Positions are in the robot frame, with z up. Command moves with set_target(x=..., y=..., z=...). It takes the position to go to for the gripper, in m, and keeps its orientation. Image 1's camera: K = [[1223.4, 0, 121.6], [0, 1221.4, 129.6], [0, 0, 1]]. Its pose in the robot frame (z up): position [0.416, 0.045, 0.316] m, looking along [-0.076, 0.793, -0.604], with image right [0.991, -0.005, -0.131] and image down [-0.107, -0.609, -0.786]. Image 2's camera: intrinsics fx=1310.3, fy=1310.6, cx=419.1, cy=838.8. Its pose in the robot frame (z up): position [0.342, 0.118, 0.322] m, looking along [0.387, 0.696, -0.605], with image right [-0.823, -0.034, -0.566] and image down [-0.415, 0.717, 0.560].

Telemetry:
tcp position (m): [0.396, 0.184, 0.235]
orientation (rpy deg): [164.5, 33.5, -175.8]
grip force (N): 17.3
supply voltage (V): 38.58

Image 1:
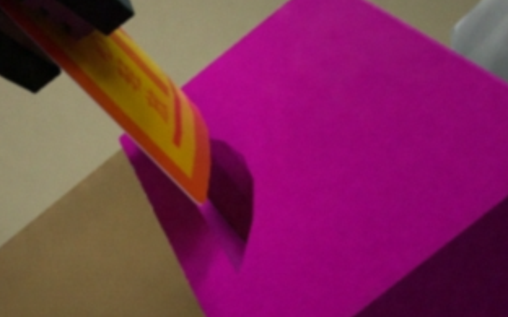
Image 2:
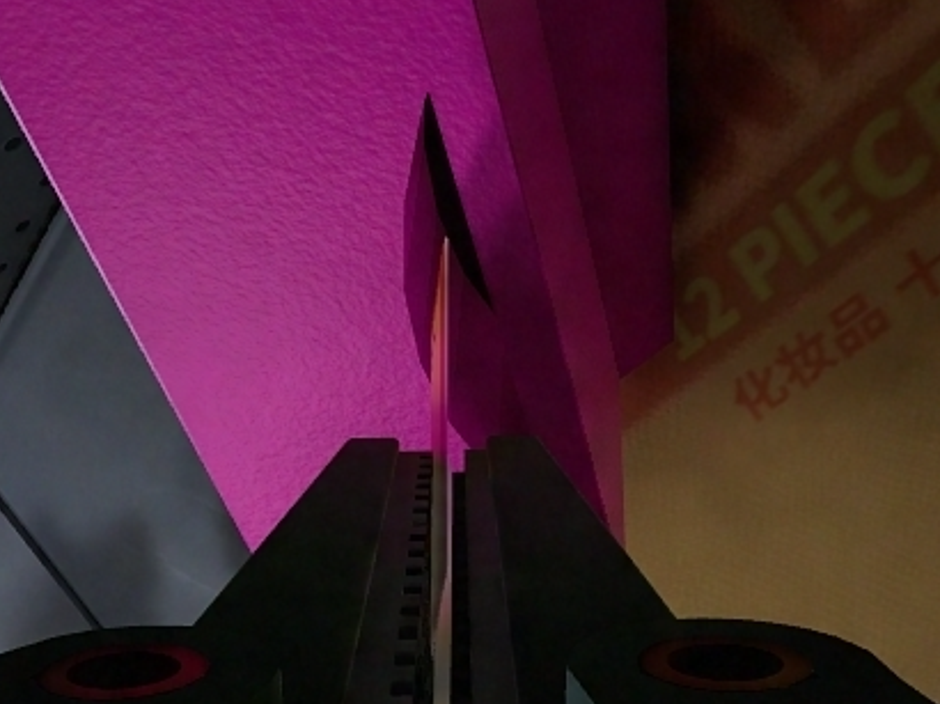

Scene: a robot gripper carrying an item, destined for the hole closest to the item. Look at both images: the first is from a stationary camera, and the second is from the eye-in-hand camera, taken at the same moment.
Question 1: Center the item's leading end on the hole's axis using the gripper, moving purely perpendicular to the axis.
set_target(x=0.398, y=0.175, z=0.238)
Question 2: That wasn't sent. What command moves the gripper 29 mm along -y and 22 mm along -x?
set_target(x=0.374, y=0.155, z=0.235)
